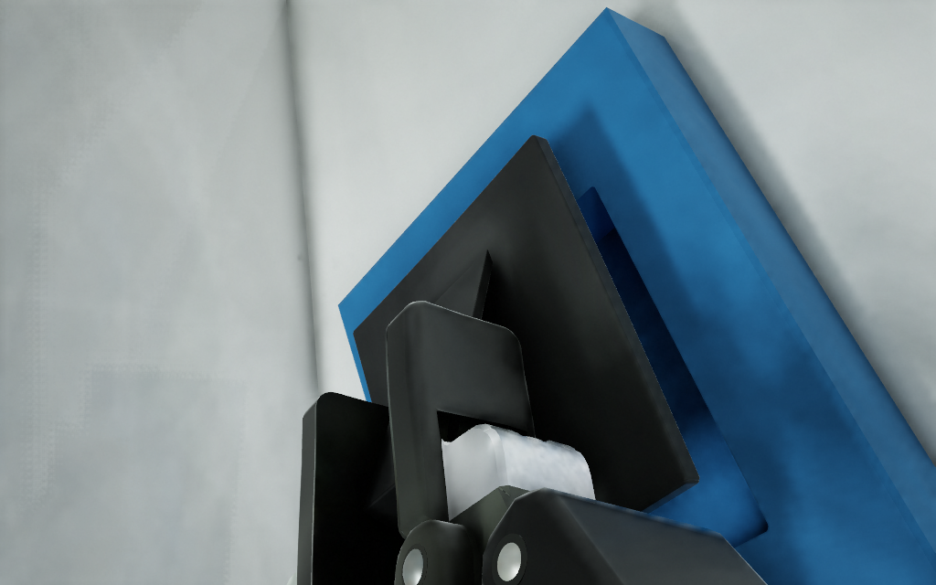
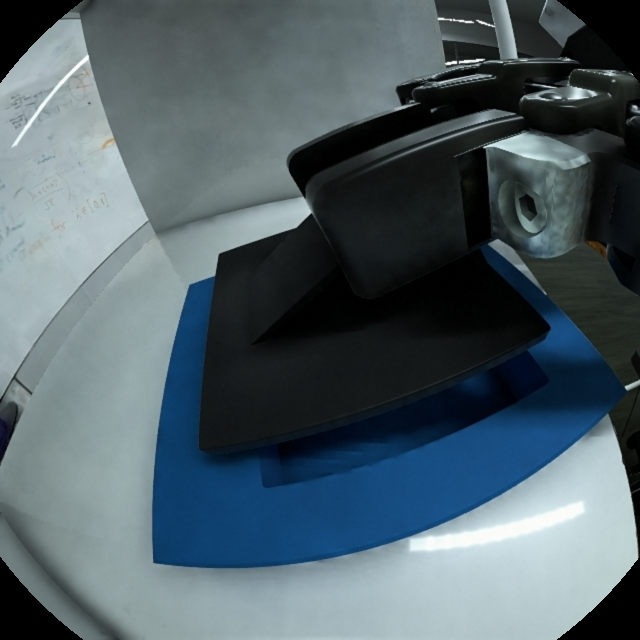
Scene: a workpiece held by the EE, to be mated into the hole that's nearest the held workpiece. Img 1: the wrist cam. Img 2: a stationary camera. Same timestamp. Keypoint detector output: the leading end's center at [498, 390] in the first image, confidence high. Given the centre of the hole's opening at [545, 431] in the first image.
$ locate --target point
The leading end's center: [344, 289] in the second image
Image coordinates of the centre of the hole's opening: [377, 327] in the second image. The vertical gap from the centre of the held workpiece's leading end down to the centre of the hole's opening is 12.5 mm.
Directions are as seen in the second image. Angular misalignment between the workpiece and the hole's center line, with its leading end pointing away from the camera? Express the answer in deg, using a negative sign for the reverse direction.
2.1
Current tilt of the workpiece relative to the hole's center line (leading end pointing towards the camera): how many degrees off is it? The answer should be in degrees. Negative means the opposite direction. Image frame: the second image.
-2.1
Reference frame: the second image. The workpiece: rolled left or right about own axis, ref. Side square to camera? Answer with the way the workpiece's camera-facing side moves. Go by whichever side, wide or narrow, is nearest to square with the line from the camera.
right
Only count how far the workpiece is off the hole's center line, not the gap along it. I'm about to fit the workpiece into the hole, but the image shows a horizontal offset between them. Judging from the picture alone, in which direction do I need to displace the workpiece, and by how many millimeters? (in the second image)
Right, 7.2 mm.
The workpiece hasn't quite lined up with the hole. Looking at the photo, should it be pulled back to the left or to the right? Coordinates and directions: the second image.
It should be pulled back to the right.
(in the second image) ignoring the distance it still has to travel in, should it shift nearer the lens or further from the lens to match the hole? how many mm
nearer the lens, 1.9 mm
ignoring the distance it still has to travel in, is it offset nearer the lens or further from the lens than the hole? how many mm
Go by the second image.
further from the lens, 1.9 mm
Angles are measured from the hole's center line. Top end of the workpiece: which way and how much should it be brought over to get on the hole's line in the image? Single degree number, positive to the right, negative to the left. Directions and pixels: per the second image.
2.4°
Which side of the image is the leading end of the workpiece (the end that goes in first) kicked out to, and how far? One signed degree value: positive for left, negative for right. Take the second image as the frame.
-2.4°
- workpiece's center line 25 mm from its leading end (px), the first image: [386, 381]
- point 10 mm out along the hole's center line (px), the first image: [508, 431]
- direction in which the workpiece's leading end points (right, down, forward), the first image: [0.77, 0.13, 0.62]
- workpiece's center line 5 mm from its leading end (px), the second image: [340, 273]
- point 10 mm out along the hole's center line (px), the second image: [375, 299]
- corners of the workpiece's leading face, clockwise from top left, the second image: [223, 264], [408, 208], [544, 342], [211, 458]
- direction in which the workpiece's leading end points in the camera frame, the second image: [0.22, 0.67, 0.70]
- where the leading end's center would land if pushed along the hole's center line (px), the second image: [350, 325]
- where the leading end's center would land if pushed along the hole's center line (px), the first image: [545, 392]
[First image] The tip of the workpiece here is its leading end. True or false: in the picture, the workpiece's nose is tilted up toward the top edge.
False
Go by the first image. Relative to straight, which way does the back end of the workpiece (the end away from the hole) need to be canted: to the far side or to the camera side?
Camera side
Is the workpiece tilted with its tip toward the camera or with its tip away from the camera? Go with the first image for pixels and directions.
It's tilted 2.7° with its tip toward the camera.
